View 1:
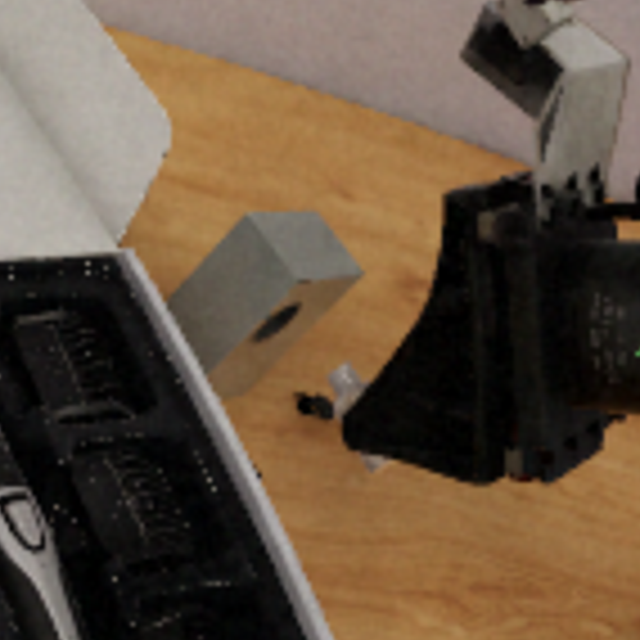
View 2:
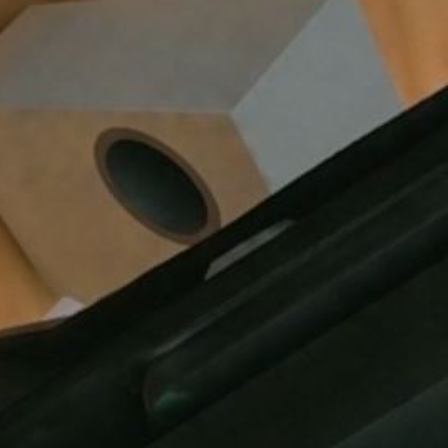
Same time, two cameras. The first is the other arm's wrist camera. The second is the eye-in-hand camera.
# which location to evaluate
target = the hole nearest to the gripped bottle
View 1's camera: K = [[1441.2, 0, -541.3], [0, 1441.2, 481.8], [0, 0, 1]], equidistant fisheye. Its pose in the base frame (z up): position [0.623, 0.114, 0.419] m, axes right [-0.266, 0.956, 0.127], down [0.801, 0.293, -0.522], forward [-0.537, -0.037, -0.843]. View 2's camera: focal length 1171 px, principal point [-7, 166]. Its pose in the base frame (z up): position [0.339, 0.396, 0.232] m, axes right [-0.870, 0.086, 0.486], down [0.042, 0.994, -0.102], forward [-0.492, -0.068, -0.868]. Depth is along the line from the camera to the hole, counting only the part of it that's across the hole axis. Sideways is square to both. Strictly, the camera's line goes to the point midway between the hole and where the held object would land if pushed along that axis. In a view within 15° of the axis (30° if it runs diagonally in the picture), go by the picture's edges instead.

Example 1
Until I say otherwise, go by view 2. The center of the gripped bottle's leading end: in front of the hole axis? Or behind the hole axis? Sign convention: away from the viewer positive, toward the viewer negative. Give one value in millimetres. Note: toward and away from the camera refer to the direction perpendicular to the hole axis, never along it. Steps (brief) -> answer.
View 2: leading end at [89, 323], hole at [155, 188]
View 1: leading end at [338, 369], hole at [276, 323]
Let g be the gap along the axis, d the offset away from view 2's camera, and s the offset to the right in view 2
s ≈ 6.2 mm
In view 2 it looks 23.0 mm out along the axis: 0.87 g + 0.5 d - 0.01 s = 23.0
In view 1 it looks 9.7 mm across the axis (right is positive): -0.48 d + 0.88 s = 9.7
Solving: g = 31.6 mm, d = -8.8 mm
So: -8.8
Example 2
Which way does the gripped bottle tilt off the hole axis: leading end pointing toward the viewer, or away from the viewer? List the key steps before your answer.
Leading end at [89, 323]
10 mm back along its center line: [47, 368]
If it were straight, that would be at [50, 369]
The difference has a component of 2.4 px away from the viewer
At about 2.21 px/mm, that's 2.4 / 2.21 = 1.1 mm
Its rear end leans asin(1.1 / 10) = 6° that way, so its leading end points toward the viewer
So: toward
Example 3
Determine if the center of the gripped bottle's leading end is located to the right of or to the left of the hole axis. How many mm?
6.2 mm right
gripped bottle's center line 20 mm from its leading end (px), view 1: [363, 413]
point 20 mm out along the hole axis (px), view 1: [304, 362]
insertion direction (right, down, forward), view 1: [-0.38, -0.81, 0.44]
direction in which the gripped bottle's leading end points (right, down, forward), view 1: [-0.37, -0.86, 0.34]
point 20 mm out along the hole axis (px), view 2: [88, 265]
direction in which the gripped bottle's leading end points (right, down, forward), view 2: [0.68, -0.66, 0.32]
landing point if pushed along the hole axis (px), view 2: [200, 191]
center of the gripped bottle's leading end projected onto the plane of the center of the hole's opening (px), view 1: [292, 306]
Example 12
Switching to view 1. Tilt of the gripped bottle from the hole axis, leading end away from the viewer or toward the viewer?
toward
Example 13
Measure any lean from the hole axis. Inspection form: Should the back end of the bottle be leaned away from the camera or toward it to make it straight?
The back end should be leaned 4° toward the camera.
